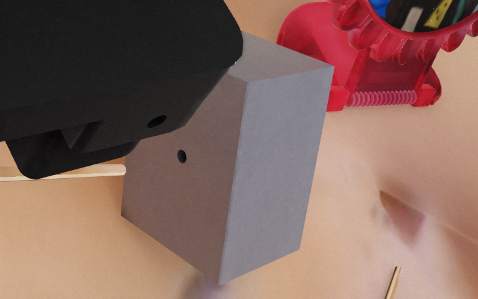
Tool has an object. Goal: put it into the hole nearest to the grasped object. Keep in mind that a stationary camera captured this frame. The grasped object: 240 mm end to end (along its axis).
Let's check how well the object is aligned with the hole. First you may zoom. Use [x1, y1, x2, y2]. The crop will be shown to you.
[20, 90, 210, 280]
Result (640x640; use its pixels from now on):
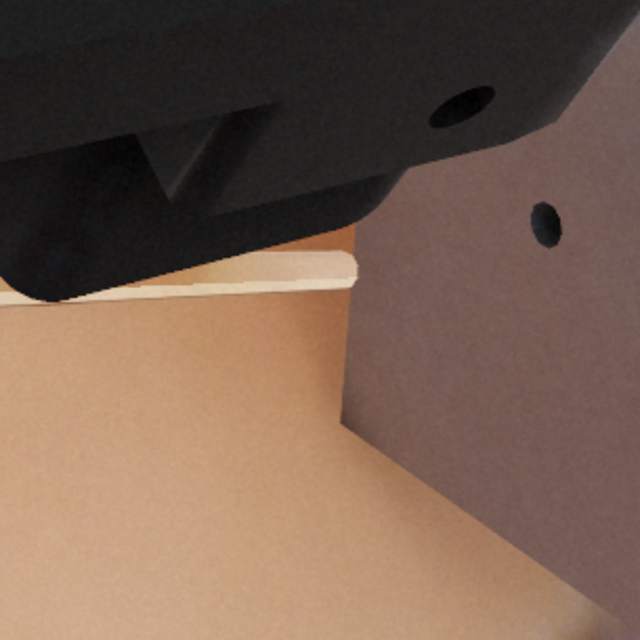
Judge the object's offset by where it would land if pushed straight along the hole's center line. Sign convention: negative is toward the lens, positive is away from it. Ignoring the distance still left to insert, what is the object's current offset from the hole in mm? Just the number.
2.8
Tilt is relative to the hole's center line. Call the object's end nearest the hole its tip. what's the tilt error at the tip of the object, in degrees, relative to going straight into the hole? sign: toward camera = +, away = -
-19°
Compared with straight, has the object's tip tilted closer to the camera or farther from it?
Farther from the camera.
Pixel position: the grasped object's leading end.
(342, 270)
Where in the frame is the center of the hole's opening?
(546, 225)
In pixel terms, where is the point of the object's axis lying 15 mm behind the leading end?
(246, 273)
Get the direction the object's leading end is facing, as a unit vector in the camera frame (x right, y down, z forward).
[0.47, 0.00, 0.88]
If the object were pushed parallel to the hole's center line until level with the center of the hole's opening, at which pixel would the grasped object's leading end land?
(528, 221)
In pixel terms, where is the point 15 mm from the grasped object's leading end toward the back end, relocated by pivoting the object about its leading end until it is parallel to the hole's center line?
(217, 303)
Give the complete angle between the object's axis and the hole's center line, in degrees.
21
